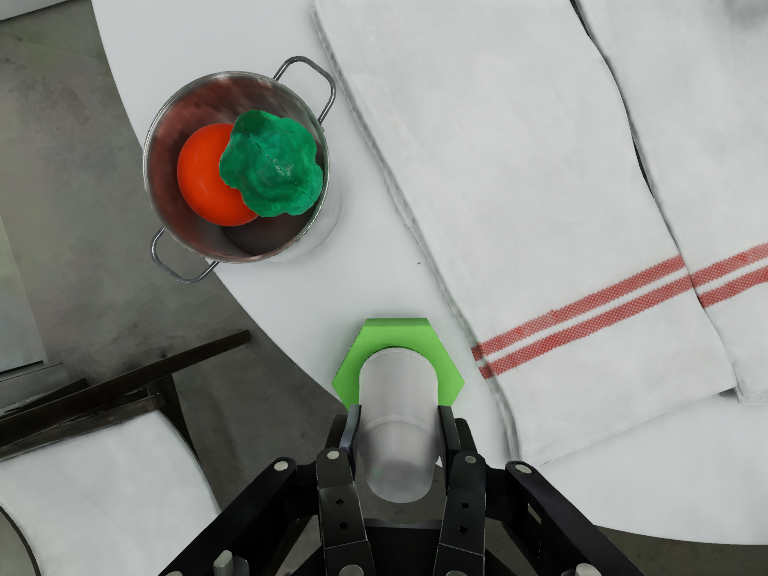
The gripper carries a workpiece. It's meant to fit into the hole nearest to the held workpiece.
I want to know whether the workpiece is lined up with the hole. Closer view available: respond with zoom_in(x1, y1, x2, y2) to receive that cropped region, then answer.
zoom_in(250, 280, 510, 540)
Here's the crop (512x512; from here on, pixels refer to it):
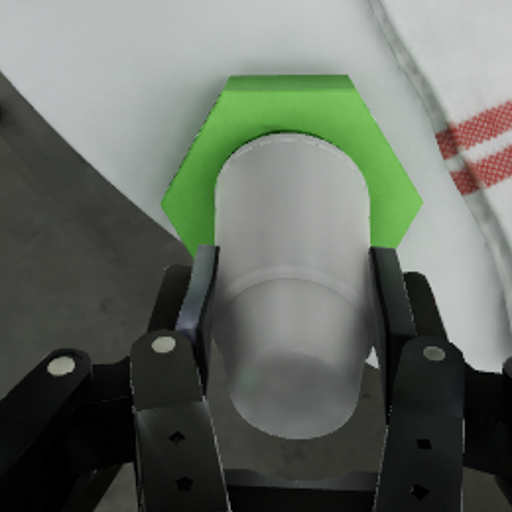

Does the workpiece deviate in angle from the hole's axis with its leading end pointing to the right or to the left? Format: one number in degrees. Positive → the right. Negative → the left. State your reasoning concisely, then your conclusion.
Leading end at x=292, y=199
50 mm back along its center line: x=293, y=318
If it were straight, that would be at x=294, y=267
The difference has a component of 2.0 px to the left
At about 4.33 px/mm, that's 2.0 / 4.33 = 0.5 mm
Its rear end leans asin(0.5 / 50) = 1° that way, so its leading end points to the right
Answer: 1

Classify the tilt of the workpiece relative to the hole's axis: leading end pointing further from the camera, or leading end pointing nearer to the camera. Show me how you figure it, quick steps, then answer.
If it were straight, the workpiece would be seen about 18° from end-on
It's seen about 33° from end-on
Its rear end leans 33 - 18 = 15° further from the camera, so its leading end points nearer to the camera
Answer: Nearer

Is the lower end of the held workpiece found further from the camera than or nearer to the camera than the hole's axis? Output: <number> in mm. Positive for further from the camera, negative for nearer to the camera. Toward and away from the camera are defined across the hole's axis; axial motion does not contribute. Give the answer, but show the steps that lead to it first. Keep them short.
Leading end at x=292, y=199, hole at x=291, y=203
Gap along the axis ≈ 7.4 mm
Pushed straight in, it lands at x=291, y=191
Its miss has a component of 12.0 px nearer to the camera
Scale that way ≈ 3.22 px/mm
Offset = 12.0 / 3.22 = 3.7 mm
Answer: -3.7
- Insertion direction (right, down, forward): [0.03, -0.07, 1.00]
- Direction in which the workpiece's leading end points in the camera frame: [0.03, -0.32, 0.95]
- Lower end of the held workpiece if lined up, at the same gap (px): x=291, y=211
